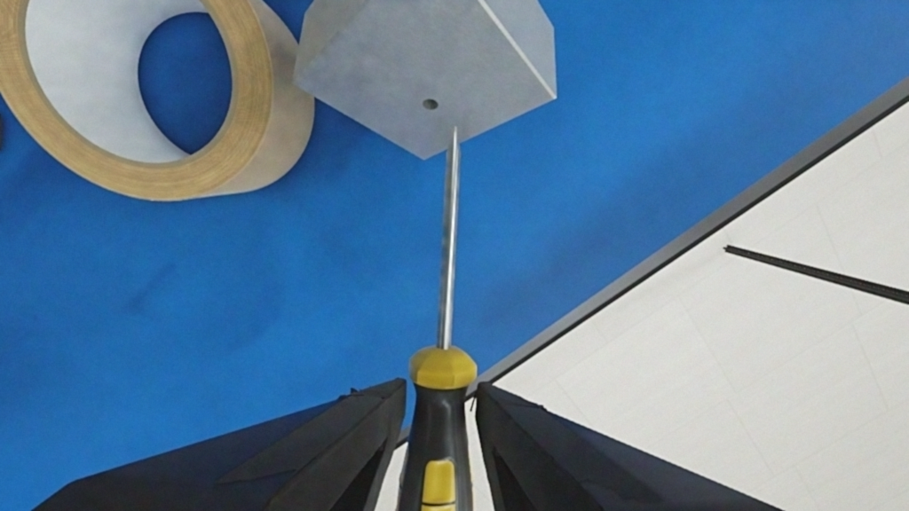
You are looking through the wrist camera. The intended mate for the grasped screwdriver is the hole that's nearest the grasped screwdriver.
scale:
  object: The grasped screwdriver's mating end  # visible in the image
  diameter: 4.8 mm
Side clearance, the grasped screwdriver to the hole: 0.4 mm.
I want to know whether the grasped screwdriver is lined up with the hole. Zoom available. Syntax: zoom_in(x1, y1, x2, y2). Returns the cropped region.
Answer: zoom_in(370, 30, 540, 200)
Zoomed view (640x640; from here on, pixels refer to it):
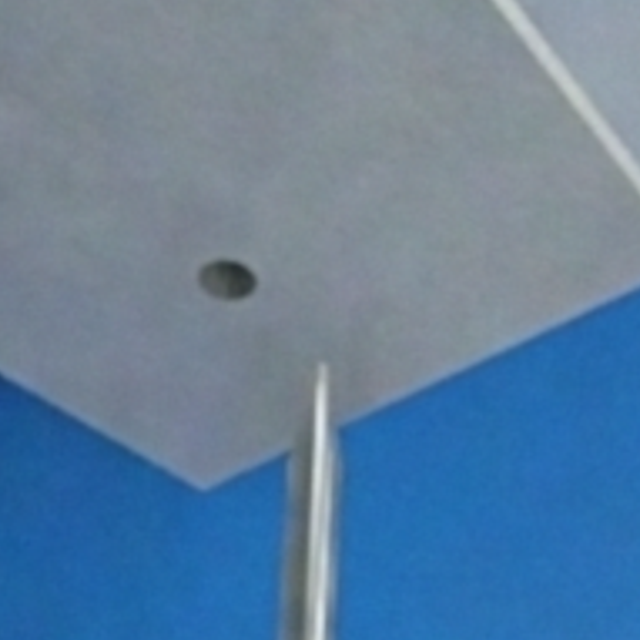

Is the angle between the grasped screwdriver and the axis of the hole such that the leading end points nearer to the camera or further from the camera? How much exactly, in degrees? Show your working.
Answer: Leading end at (320, 366)
20 mm back along its center line: (307, 584)
If it were straight, that would be at (311, 567)
The difference has a component of 21.9 px further from the camera
At about 5.2 px/mm, that's 21.9 / 5.2 = 4.2 mm
Its tail end leans asin(4.2 / 20) = 12° that way, so its leading end points nearer to the camera
Answer: 12° nearer

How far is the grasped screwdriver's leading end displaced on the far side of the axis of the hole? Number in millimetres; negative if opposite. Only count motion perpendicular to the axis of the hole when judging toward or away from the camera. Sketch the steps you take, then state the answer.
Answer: Leading end at (320, 366), hole at (227, 280)
Gap along the axis ≈ 10.3 mm
Pushed straight in, it lands at (324, 270)
Its miss has a component of 18.5 px nearer to the camera
Scale that way ≈ 7.47 px/mm
Offset = 18.5 / 7.47 = 2.5 mm
Answer: -2.5

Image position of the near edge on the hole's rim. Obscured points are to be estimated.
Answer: (227, 259)

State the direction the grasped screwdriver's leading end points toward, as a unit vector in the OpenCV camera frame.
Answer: [0.06, -1.00, 0.03]

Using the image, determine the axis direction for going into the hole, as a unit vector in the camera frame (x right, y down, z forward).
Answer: [0.04, -0.97, 0.24]

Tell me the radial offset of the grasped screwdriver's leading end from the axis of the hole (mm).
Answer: 9.3
